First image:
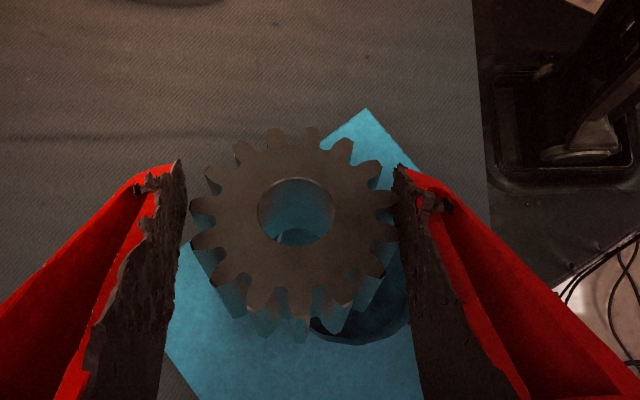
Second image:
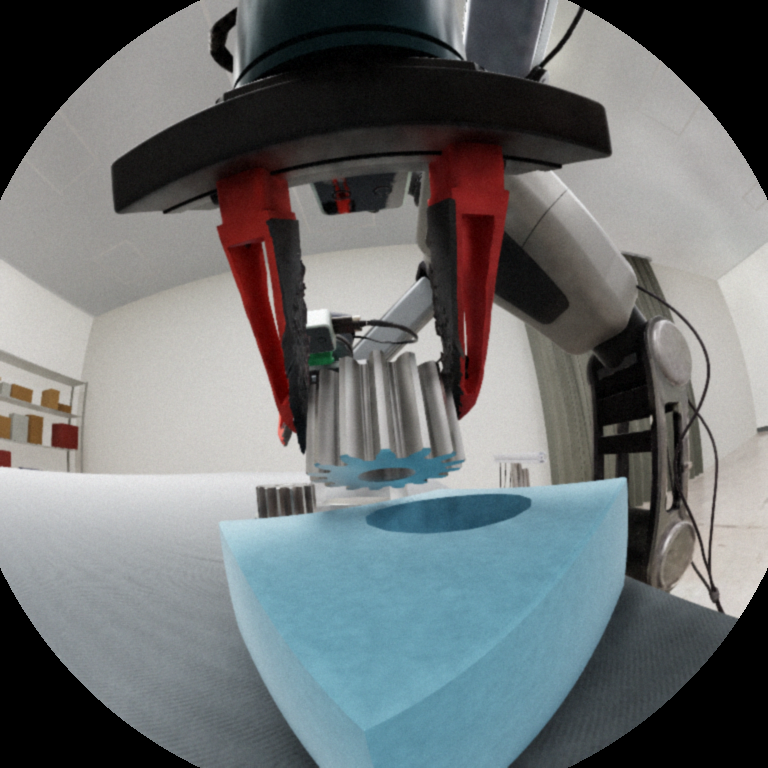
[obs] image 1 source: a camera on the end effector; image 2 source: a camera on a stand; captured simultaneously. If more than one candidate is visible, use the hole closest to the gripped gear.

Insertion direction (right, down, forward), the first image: [-0.06, 0.19, 0.98]
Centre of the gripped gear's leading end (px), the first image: [297, 256]
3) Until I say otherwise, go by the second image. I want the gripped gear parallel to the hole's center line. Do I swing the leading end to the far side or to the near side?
Far side
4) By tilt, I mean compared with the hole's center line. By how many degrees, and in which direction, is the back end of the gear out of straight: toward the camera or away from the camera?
17°, away from the camera
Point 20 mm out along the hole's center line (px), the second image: [441, 436]
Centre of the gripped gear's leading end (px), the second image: [386, 475]
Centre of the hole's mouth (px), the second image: [448, 509]
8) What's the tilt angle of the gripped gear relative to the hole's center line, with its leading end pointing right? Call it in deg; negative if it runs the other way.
2
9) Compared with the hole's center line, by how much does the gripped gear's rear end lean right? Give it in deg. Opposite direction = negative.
-2
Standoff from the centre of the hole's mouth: 11.0 mm
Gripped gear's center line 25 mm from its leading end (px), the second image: [379, 394]
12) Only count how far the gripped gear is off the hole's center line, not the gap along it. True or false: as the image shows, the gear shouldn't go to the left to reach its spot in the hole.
True
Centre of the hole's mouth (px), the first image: [352, 262]
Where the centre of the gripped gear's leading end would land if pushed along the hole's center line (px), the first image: [296, 258]
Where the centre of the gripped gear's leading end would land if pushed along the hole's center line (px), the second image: [390, 515]
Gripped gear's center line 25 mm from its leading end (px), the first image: [296, 211]
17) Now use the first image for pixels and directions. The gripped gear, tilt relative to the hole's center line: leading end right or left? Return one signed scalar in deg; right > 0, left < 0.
1
